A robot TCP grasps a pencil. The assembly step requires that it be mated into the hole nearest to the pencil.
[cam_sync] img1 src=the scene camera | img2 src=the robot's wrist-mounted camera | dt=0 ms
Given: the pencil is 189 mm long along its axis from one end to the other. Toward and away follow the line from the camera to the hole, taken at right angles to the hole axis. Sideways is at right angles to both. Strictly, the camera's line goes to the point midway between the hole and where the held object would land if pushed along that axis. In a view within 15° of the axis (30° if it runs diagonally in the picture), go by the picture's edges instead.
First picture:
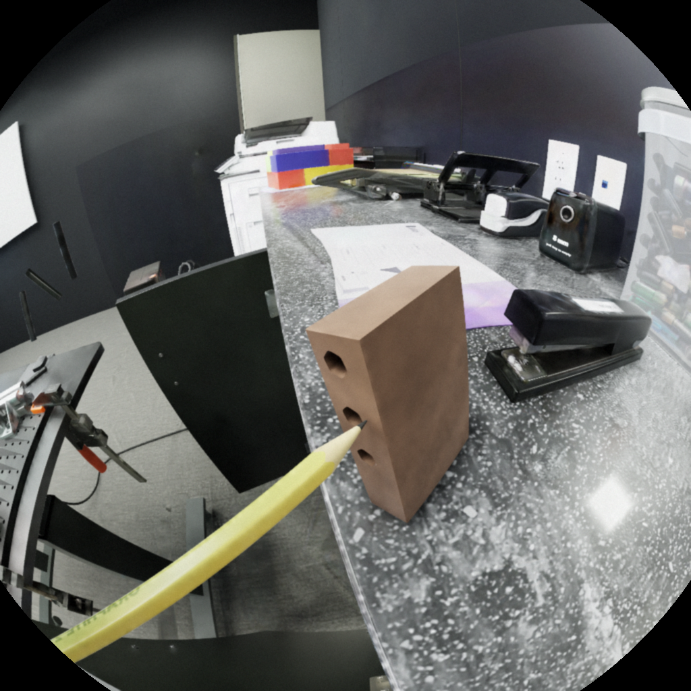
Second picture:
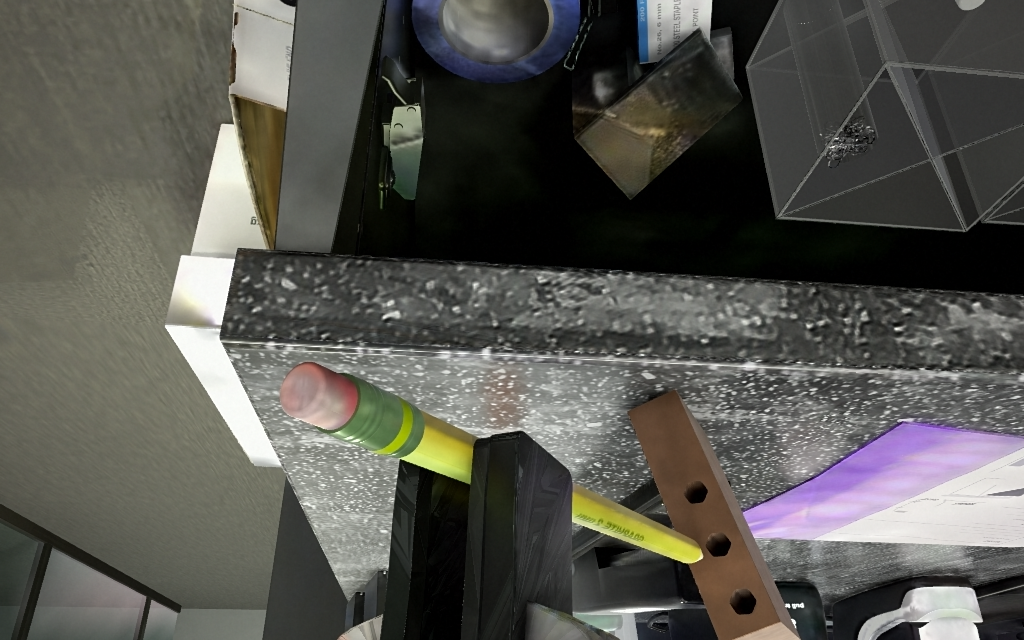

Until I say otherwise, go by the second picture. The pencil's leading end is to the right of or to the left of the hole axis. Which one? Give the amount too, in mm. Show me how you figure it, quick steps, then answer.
Leading end at [703, 557], hole at [718, 544]
Gap along the axis ≈ 0.3 mm
Pushed straight in, it lands at [703, 557]
Its miss has a component of 16.4 px to the left
Scale that way ≈ 3.18 px/mm
Offset = 16.4 / 3.18 = 5.2 mm
Answer: Left, 5.2 mm
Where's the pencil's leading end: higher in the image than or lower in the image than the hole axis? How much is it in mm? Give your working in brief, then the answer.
Leading end at [703, 557], hole at [718, 544]
Gap along the axis ≈ 0.3 mm
Pushed straight in, it lands at [703, 557]
Its miss has a component of 11.3 px toward the bottom of the picture
Scale that way ≈ 3.24 px/mm
Offset = 11.3 / 3.24 = 3.5 mm
Answer: Lower, 3.5 mm
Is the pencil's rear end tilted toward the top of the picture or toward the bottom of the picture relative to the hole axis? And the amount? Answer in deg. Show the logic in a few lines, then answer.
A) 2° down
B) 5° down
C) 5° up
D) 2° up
Leading end at [703, 557]
50 mm back along its center line: [655, 537]
If it were straight, that would be at [661, 521]
The difference has a component of 15.2 px toward the bottom of the picture
At about 3.82 px/mm, that's 15.2 / 3.82 = 4.0 mm
Its rear end leans asin(4.0 / 50) = 5° that way, so its leading end points toward the top of the picture
Answer: B
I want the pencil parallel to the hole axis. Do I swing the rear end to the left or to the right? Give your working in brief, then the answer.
Leading end at [703, 557]
50 mm back along its center line: [655, 537]
If it were straight, that would be at [661, 521]
The difference has a component of 7.5 px to the left
At about 3.72 px/mm, that's 7.5 / 3.72 = 2.0 mm
Its rear end leans asin(2.0 / 50) = 2° that way, so its leading end points to the right
Answer: Right
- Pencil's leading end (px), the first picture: [366, 420]
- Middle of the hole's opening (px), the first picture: [353, 417]
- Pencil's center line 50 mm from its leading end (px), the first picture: [213, 553]
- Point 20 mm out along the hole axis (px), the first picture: [300, 464]
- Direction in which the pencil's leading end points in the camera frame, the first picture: [0.64, -0.44, 0.62]
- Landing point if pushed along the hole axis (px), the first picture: [367, 419]
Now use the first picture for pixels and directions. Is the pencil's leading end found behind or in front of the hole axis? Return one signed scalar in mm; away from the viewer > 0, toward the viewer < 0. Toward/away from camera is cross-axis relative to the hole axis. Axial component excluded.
-5.4
